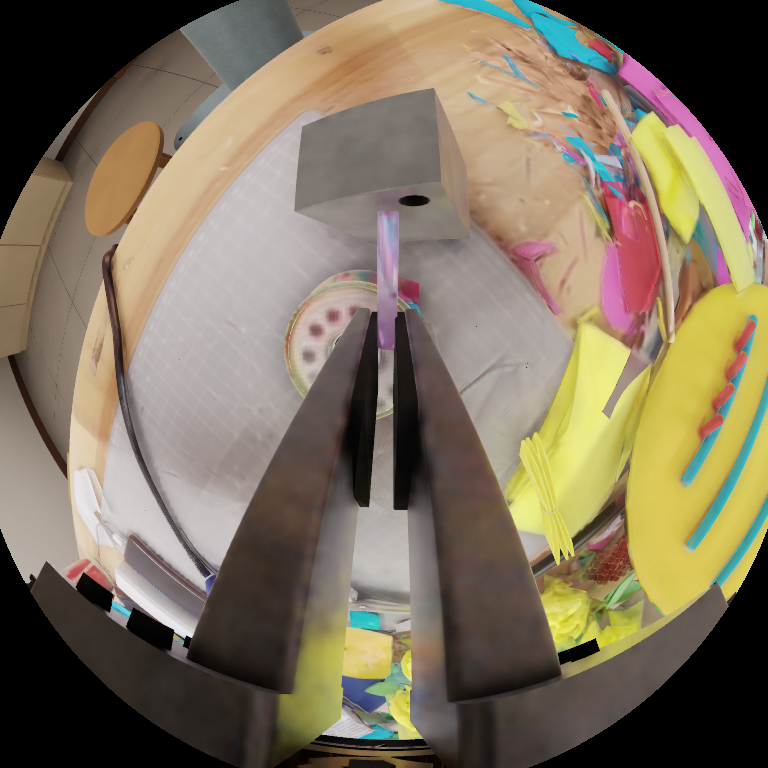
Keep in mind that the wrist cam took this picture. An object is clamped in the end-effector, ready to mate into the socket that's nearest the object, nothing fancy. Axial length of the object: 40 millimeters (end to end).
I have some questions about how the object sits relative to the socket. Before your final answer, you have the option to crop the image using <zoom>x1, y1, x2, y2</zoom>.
<zoom>340, 170, 480, 310</zoom>
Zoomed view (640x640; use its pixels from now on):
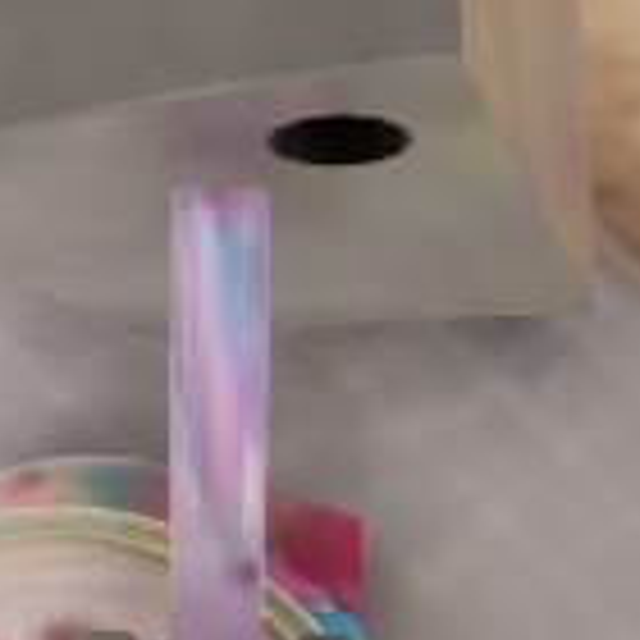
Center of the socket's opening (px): [339, 141]
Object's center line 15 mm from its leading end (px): [218, 425]
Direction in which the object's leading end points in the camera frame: [0.01, -0.88, -0.47]
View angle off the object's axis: 83°
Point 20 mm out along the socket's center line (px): [342, 458]
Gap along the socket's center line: 3 mm
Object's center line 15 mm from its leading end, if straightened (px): [220, 421]
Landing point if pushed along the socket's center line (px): [220, 152]
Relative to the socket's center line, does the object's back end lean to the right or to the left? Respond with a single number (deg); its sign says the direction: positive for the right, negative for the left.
-1
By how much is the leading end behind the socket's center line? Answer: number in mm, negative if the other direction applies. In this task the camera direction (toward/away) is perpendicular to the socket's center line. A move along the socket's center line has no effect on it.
+2
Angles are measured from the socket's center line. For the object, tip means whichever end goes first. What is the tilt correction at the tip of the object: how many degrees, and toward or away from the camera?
14° away from the camera
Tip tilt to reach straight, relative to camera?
14° away from the camera.
